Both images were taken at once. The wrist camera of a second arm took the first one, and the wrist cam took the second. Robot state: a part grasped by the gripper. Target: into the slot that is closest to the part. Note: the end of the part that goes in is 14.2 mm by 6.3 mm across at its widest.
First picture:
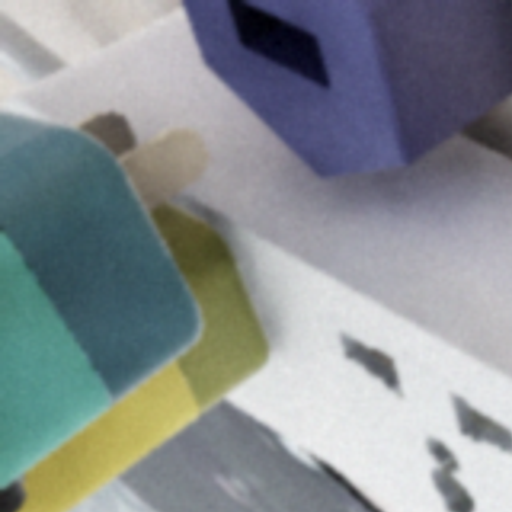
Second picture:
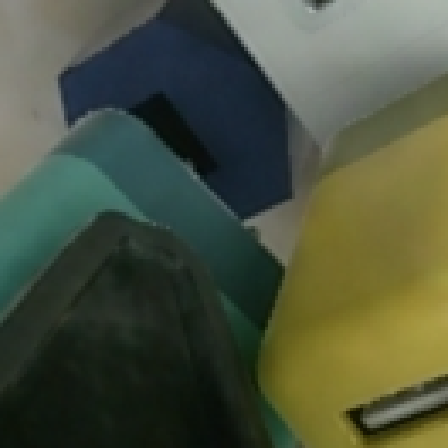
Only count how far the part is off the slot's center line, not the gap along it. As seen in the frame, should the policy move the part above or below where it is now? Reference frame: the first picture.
Above
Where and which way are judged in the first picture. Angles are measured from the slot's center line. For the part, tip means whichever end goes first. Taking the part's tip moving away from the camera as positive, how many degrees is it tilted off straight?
5°
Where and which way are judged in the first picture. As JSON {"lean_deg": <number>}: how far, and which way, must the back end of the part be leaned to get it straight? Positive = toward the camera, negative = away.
{"lean_deg": -5}
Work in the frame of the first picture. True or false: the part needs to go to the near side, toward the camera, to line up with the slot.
True
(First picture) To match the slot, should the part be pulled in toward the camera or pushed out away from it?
Pulled in
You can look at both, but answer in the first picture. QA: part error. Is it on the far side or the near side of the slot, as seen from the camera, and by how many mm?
Far side, 9.6 mm
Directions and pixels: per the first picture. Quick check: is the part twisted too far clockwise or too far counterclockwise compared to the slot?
counterclockwise
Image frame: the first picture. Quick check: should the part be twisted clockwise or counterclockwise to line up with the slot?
clockwise
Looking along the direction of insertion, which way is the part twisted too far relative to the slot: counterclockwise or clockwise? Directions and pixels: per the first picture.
counterclockwise
